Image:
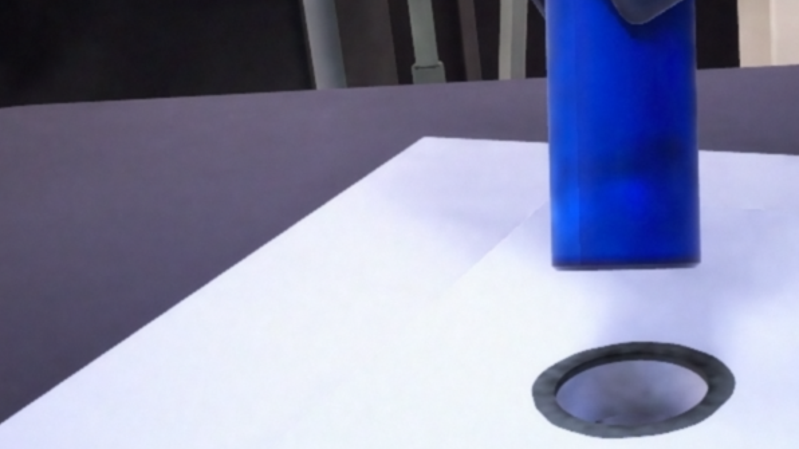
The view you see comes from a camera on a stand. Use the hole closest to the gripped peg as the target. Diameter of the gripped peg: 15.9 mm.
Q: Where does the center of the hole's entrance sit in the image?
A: (631,386)
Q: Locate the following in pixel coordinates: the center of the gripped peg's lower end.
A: (626,269)
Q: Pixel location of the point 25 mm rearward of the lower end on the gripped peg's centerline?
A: (620,35)
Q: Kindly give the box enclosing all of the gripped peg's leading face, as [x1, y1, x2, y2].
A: [551, 267, 701, 271]
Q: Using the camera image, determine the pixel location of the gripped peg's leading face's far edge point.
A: (624,268)
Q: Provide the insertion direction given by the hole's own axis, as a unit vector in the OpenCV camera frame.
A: [0.08, 0.92, 0.38]
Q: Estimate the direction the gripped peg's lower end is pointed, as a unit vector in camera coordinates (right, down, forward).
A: [0.02, 1.00, -0.01]
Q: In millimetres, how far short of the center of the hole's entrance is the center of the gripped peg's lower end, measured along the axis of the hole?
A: 14.1 mm
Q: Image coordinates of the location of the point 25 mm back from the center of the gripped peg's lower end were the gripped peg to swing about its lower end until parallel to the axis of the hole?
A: (609,40)
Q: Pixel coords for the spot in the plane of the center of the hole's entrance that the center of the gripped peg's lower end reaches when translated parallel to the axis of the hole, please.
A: (634,386)
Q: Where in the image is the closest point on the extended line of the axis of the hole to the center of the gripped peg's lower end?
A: (622,269)
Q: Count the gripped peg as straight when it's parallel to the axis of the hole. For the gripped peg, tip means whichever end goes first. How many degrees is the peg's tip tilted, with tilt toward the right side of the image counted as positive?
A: -2.8°
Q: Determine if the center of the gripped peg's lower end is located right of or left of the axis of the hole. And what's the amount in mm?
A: Right, 0.4 mm
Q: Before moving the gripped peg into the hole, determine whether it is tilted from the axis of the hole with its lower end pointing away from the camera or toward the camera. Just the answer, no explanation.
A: Toward
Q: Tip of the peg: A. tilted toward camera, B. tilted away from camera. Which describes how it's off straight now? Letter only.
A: A
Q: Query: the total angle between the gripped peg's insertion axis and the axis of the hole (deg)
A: 22.9 degrees
